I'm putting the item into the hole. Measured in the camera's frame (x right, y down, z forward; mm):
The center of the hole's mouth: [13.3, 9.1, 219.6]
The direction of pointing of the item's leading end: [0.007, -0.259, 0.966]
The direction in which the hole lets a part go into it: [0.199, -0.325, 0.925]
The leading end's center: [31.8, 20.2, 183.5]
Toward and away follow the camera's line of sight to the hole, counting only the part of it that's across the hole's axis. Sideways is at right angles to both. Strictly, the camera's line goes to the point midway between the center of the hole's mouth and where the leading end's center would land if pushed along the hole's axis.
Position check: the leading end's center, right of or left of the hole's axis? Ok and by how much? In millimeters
right, 25.0 mm

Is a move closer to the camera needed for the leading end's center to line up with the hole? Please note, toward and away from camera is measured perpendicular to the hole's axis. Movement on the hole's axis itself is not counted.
no

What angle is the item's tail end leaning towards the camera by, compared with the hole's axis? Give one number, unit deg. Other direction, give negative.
6.4

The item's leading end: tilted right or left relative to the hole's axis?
left
